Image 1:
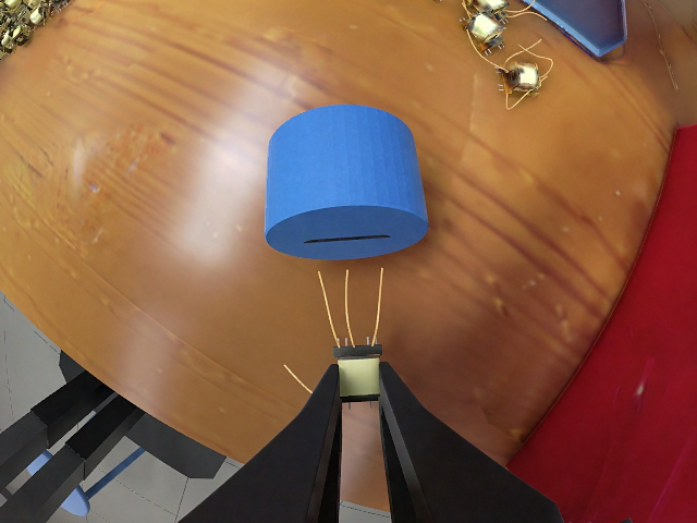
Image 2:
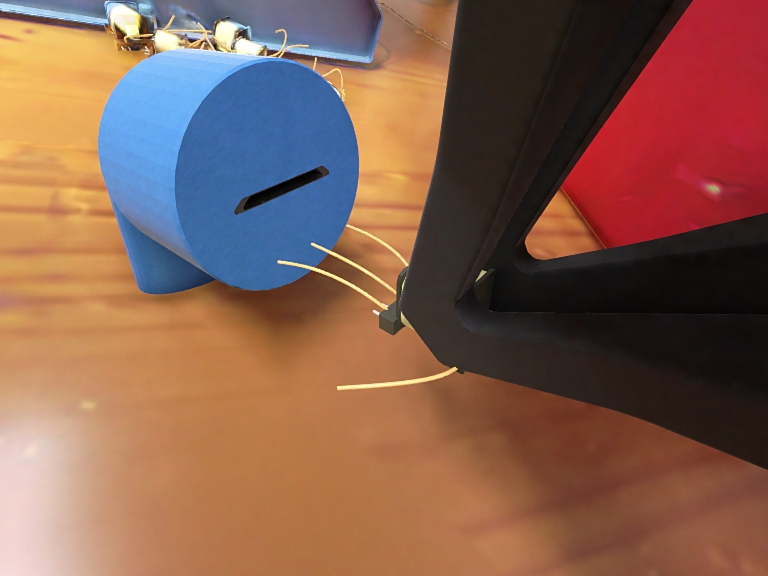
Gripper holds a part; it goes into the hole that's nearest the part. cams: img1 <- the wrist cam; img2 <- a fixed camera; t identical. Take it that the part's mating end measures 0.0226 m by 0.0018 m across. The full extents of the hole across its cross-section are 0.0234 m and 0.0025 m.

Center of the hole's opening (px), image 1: (347, 238)
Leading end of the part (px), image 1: (350, 269)
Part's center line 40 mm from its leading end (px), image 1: (356, 386)
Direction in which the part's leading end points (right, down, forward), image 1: [-0.05, -0.97, 0.24]
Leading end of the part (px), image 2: (315, 241)
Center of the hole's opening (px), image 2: (285, 187)
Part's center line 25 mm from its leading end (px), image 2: (397, 280)
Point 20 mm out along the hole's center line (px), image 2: (349, 210)
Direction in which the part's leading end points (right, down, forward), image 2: [-0.77, -0.38, 0.51]
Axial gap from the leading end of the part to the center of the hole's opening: 7 mm
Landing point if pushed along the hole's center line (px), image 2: (295, 233)
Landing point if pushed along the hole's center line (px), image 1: (349, 249)
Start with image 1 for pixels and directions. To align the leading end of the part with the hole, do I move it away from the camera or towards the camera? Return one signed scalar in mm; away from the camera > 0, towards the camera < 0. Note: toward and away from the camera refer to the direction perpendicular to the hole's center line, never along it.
-12
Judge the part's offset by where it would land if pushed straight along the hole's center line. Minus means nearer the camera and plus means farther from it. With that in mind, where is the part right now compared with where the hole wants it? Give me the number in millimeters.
+12 mm
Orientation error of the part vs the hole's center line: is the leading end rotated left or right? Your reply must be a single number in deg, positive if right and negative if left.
1
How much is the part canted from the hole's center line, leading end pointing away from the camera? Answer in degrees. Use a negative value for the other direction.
-1
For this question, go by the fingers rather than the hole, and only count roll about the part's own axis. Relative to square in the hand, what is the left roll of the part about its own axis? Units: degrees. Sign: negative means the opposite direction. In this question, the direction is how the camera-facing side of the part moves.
-1
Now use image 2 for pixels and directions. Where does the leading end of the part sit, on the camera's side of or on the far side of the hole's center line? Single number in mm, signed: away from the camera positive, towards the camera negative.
8
